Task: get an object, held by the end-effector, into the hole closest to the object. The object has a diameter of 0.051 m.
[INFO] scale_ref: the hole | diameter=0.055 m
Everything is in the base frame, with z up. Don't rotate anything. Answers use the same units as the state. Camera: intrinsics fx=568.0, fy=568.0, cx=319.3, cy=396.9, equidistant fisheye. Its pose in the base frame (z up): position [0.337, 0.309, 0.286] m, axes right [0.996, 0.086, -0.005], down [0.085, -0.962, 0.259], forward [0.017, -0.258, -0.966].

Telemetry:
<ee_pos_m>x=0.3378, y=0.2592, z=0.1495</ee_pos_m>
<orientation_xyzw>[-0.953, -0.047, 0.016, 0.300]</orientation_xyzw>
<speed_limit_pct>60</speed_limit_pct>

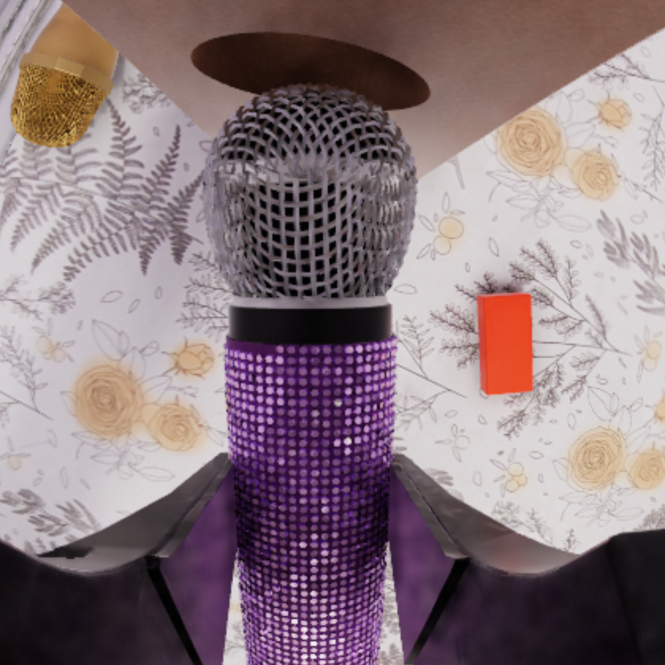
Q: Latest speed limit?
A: 60%
